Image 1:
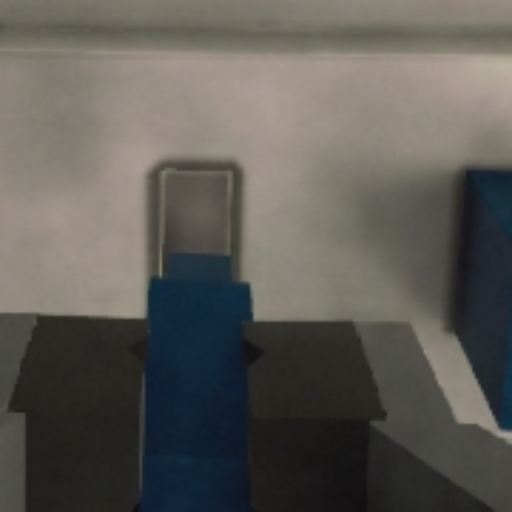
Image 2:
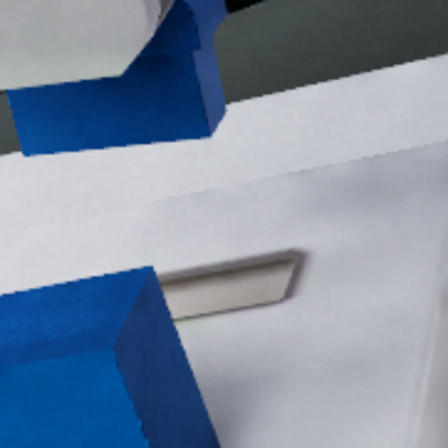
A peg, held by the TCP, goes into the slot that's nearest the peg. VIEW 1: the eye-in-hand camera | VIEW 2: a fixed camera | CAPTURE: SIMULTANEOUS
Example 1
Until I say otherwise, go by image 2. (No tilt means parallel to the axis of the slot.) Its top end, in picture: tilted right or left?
right
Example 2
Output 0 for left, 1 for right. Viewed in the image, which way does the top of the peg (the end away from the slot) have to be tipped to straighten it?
0
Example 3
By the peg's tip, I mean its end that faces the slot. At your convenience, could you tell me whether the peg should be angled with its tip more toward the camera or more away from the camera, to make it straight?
Toward
